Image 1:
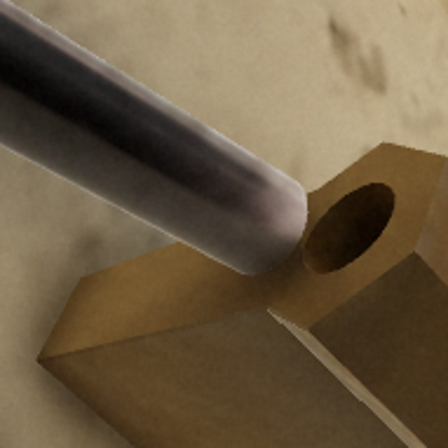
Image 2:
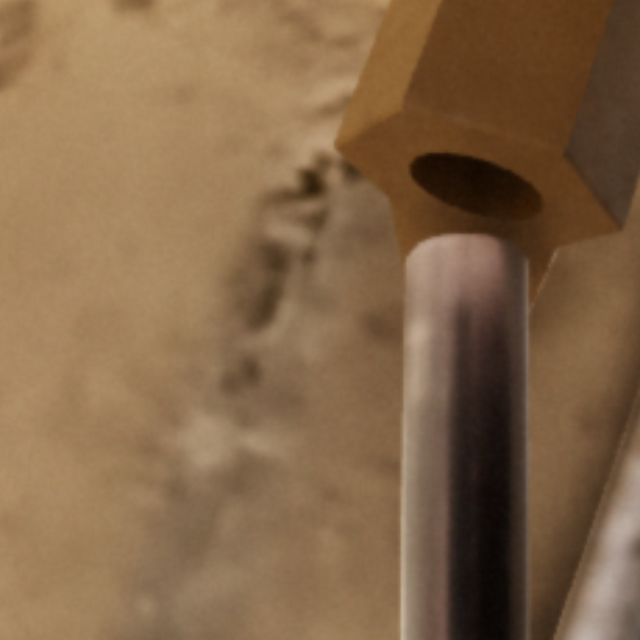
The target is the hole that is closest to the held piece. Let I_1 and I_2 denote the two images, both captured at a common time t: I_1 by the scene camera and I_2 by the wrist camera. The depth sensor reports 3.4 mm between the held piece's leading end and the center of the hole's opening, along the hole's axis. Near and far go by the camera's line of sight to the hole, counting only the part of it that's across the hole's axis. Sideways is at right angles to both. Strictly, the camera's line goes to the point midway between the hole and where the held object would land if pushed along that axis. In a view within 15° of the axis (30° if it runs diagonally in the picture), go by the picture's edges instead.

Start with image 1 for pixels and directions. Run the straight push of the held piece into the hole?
No. Swing the held piece's tail end 11° right and 12° away from the camera, pivoting on its leading end. Move the held piece 6 mm right and 7 mm towards the camera. Then push it straight in.
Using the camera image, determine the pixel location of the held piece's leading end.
[273, 229]
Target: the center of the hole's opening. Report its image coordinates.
[348, 227]
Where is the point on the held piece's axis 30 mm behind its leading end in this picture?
[73, 113]
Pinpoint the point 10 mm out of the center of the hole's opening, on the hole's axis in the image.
[295, 170]
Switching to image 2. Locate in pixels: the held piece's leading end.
[466, 253]
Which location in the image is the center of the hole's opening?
[476, 187]
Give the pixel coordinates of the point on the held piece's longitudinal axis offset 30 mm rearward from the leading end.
[465, 546]
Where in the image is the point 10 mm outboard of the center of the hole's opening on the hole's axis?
[444, 281]
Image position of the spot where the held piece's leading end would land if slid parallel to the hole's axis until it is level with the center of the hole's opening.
[476, 223]
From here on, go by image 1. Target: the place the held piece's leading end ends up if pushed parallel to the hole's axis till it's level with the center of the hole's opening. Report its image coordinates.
[291, 247]
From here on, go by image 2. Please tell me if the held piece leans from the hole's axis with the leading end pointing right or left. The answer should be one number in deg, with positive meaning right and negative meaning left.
-17
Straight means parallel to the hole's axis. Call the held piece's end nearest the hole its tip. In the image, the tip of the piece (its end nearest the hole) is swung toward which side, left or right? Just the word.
left
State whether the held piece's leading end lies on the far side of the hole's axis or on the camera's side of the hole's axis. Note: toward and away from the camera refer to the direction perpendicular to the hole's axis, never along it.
Far side
